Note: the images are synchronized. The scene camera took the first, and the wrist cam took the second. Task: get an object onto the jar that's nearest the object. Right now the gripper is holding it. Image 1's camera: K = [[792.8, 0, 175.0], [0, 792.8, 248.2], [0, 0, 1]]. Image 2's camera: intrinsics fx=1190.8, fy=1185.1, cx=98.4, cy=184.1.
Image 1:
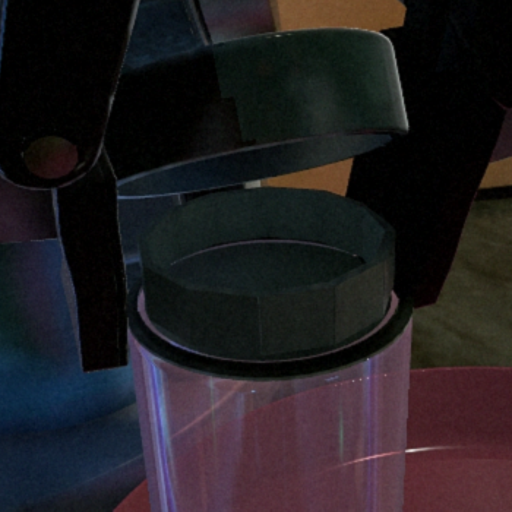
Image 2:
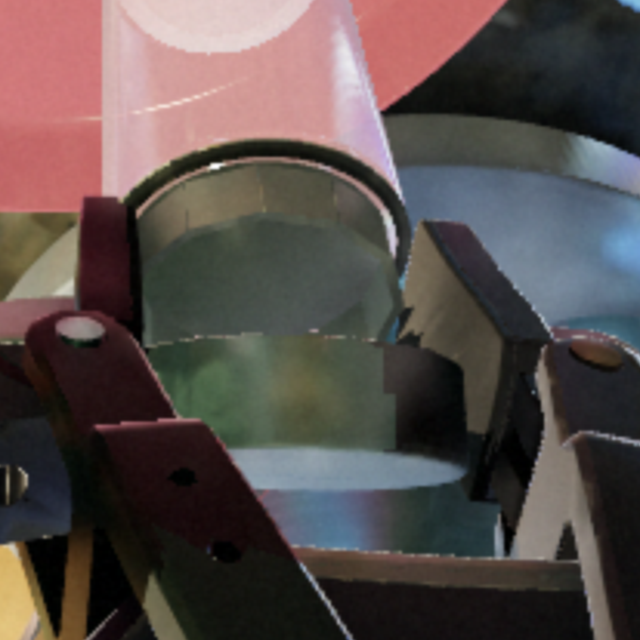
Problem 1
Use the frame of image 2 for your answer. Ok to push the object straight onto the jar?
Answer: Not yet. Tilt the object's tail end 7 degrees to the right and 27 degrees nearer to the camera, pivoting on its leading end. Shift the object 2 mm to the left. Then push it straight on.
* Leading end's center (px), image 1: [249, 168]
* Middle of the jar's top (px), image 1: [263, 233]
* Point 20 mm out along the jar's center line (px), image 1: [257, 99]
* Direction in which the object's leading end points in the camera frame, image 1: [0.18, 0.98, -0.02]
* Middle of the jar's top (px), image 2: [261, 311]
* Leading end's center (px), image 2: [284, 371]
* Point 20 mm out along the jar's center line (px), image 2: [277, 435]
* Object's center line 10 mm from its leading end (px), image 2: [285, 451]
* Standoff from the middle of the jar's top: 11 mm
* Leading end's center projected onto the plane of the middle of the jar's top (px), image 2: [276, 308]
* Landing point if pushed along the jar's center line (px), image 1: [253, 237]
